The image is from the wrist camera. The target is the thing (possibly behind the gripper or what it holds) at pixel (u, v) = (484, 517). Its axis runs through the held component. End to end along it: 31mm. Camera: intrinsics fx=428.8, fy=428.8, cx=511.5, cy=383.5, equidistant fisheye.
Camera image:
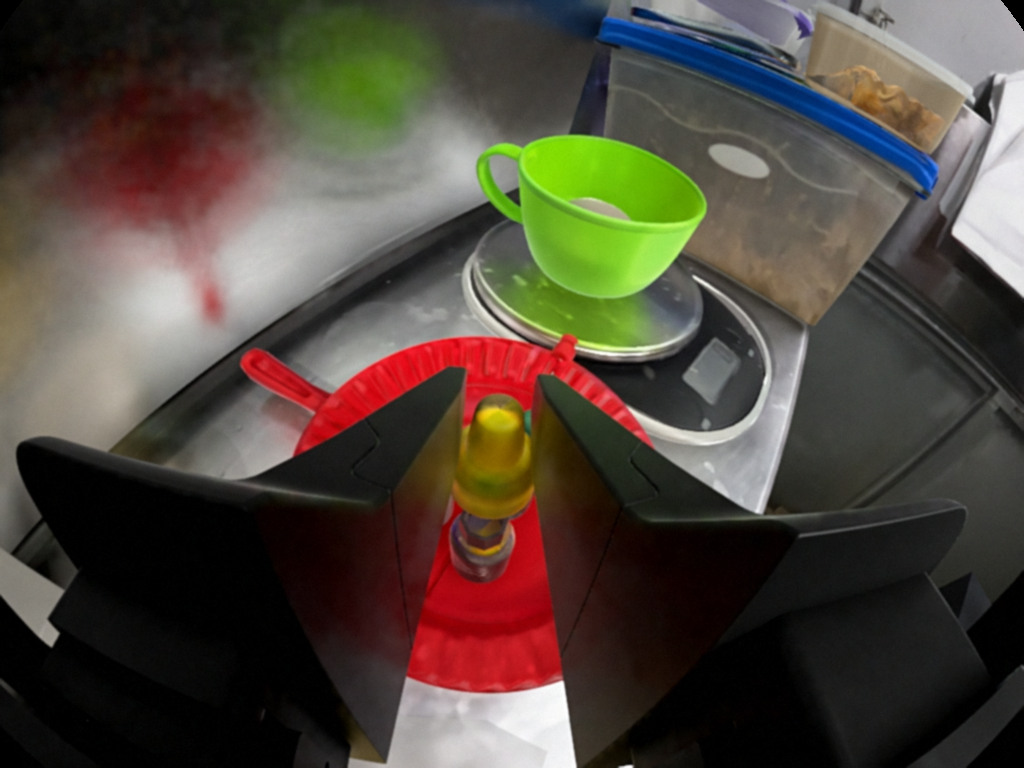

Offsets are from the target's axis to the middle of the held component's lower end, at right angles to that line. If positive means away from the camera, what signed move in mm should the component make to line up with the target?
+5 mm
